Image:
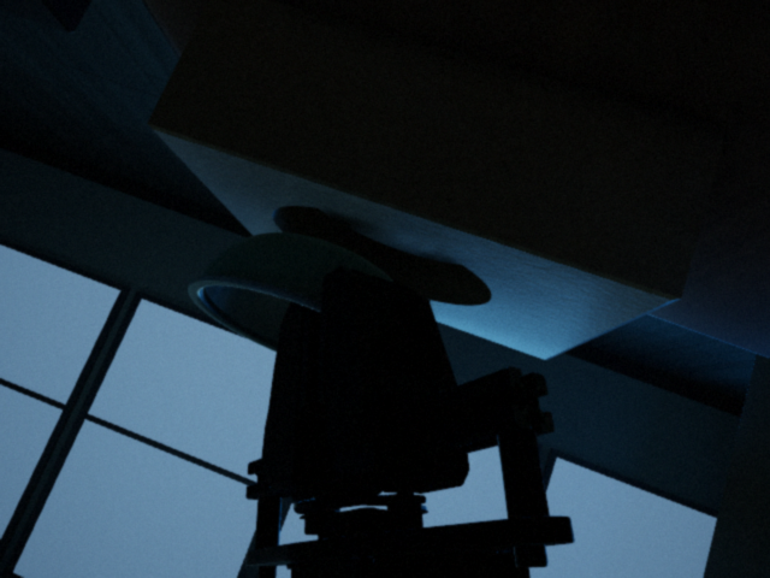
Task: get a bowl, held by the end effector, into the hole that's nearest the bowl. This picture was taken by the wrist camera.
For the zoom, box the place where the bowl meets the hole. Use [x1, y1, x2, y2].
[60, 0, 520, 460]
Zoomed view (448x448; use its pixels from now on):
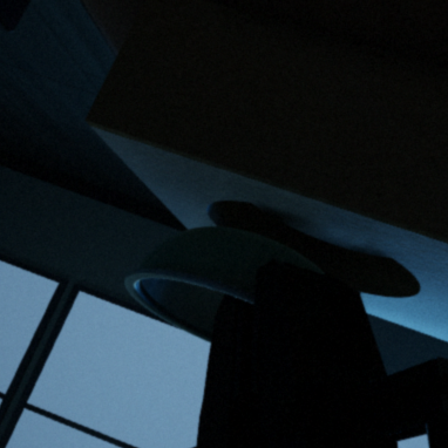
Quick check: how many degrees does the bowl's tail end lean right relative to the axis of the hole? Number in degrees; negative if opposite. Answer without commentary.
0
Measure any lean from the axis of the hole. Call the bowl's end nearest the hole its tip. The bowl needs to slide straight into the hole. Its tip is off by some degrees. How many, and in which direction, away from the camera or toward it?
10 degrees, away from the camera.
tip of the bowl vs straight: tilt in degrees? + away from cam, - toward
+10°
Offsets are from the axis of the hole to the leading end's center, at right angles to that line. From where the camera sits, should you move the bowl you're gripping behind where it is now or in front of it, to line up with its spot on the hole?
In front
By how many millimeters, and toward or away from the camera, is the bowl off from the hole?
13.0 mm away from the camera.
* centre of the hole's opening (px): (312, 254)
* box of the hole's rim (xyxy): [206, 200, 419, 297]
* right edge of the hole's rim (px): (414, 295)
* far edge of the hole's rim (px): (300, 272)
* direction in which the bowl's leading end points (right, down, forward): [0.32, -0.88, 0.36]
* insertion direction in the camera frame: [0.35, -0.92, 0.19]
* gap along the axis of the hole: 5.4 mm
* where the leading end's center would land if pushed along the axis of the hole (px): (269, 246)
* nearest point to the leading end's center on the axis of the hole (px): (305, 270)
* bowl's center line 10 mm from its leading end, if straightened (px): (251, 290)
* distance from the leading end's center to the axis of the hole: 18.7 mm
